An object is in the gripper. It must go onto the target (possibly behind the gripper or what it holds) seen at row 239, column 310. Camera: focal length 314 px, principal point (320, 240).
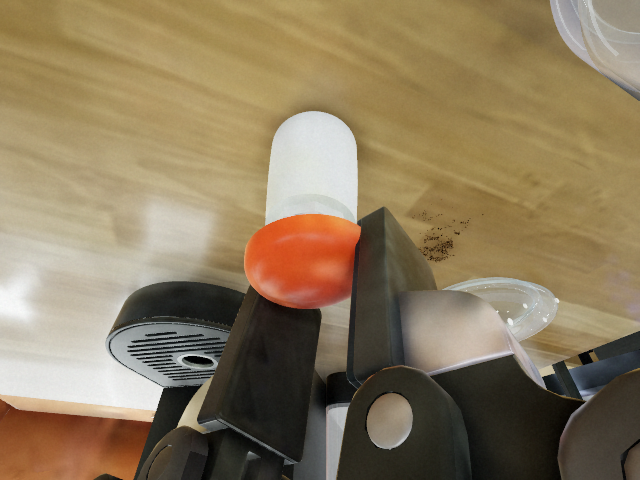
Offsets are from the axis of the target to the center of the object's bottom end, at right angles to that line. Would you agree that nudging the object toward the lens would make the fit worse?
Yes
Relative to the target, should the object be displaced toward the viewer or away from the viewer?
Away from the viewer
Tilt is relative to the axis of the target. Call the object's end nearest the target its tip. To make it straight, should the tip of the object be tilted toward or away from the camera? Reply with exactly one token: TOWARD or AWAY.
AWAY
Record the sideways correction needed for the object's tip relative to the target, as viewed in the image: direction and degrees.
Right, 5°
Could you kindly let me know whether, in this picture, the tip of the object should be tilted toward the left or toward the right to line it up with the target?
The tip should be tilted toward the right.
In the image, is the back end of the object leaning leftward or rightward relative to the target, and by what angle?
Rightward, 5°
